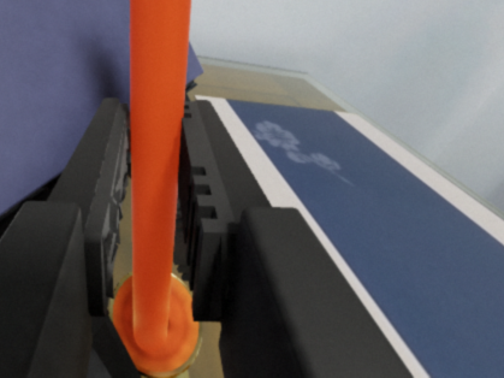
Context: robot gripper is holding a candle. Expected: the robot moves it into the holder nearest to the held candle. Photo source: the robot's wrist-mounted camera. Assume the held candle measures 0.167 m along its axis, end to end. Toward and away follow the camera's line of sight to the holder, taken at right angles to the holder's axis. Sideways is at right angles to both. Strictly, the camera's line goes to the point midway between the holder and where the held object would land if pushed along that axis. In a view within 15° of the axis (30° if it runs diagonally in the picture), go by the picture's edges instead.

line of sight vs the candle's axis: 24°
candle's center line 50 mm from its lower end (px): (153, 233)
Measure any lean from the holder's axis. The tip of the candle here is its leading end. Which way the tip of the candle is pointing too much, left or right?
It points too much to the right.
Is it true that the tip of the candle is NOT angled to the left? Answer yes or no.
yes
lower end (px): (150, 332)
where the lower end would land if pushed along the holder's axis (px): (149, 333)
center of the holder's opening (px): (156, 313)
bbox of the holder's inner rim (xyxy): [115, 271, 197, 368]
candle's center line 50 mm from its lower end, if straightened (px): (190, 239)
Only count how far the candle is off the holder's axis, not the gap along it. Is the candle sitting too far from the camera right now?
No
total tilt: 11°
